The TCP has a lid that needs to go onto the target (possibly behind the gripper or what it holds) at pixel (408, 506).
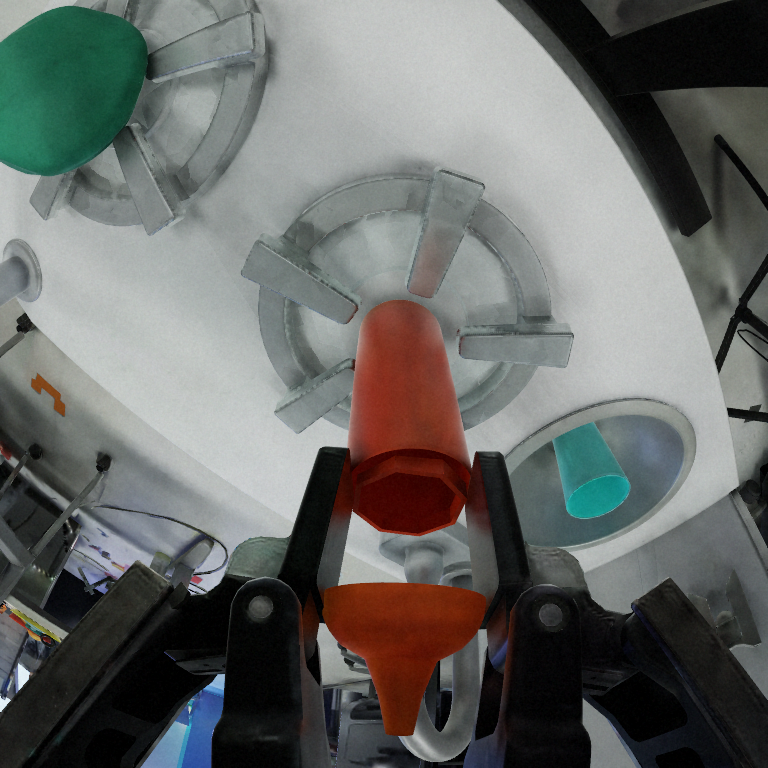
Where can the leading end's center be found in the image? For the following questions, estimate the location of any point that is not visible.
(403, 602)

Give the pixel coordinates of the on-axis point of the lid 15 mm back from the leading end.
(398, 669)

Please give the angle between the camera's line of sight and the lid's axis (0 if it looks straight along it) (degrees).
77

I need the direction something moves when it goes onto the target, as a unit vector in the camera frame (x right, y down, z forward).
[0.07, -0.58, 0.81]

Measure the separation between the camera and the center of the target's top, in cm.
10.0 cm

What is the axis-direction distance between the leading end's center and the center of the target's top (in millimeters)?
26.4

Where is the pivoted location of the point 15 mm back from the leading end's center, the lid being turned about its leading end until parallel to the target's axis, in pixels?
(399, 668)

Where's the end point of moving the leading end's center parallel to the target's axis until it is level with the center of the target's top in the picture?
(408, 505)

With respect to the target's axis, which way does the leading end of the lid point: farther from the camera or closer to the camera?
closer
